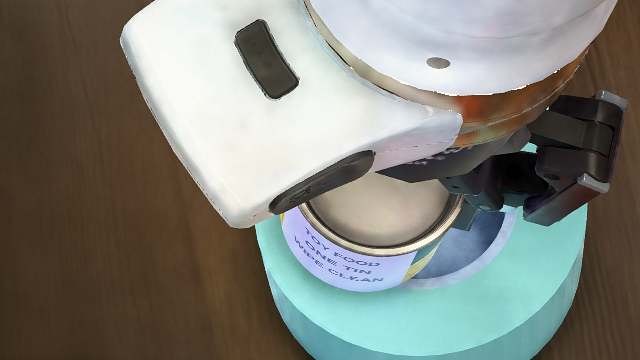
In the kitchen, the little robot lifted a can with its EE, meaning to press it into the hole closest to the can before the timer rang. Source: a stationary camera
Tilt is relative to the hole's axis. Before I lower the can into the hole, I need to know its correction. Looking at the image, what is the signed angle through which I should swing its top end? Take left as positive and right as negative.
9°
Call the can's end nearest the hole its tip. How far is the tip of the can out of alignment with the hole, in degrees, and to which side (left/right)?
9 degrees, left
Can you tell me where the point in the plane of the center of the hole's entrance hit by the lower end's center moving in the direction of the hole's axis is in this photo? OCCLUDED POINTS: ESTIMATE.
(363, 220)
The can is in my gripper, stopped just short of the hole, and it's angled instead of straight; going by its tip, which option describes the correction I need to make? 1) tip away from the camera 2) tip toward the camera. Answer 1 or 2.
2
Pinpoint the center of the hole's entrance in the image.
(419, 198)
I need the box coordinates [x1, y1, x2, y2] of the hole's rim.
[332, 120, 507, 279]
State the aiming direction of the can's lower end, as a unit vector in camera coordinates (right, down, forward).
[-0.09, 0.30, 0.95]
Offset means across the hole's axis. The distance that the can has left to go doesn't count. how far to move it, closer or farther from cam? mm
farther, 7 mm
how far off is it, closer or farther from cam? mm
closer, 7 mm
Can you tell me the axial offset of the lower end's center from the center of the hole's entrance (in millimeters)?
8 mm
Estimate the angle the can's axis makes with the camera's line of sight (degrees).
18°
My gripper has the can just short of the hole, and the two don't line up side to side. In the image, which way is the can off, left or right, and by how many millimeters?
Left, 22 mm
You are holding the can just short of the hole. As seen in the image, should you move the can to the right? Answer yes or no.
Yes
